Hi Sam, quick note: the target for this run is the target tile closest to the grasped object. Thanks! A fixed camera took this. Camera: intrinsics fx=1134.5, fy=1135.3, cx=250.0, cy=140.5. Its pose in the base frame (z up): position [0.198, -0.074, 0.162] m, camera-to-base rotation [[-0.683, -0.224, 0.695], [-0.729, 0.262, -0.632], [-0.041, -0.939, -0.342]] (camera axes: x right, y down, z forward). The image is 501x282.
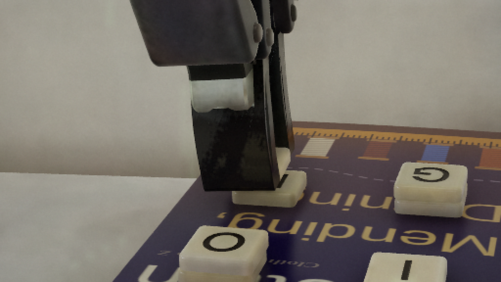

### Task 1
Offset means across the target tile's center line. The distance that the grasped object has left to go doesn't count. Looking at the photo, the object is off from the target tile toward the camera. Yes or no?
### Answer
No
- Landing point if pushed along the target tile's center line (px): [254, 179]
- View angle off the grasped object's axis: 68.7°

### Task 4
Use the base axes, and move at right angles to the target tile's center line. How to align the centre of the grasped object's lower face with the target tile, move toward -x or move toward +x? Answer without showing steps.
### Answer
-x
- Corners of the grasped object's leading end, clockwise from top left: [230, 158], [291, 160], [279, 183], [215, 181]
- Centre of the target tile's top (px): [269, 180]

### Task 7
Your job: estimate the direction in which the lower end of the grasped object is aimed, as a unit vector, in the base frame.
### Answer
[-0.01, 0.00, -1.00]
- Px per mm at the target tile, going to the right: 3.3
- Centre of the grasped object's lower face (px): [254, 170]
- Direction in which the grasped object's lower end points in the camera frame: [0.05, 0.94, 0.34]

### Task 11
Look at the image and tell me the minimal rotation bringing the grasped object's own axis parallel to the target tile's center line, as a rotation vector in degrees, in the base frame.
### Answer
[0, 0, 0]

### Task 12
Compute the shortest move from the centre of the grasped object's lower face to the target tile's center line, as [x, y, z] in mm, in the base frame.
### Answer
[-4.2, -2.3, 0.0]
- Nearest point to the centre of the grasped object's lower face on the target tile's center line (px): [269, 171]

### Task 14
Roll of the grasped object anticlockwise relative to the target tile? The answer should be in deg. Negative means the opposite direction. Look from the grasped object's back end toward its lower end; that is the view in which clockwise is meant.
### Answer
1.9

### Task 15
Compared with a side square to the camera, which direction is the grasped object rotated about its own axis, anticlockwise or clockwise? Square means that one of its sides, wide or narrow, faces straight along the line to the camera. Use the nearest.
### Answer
Clockwise
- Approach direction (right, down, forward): [0.04, 0.94, 0.34]
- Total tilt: 0.5°
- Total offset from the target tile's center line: 4.8 mm
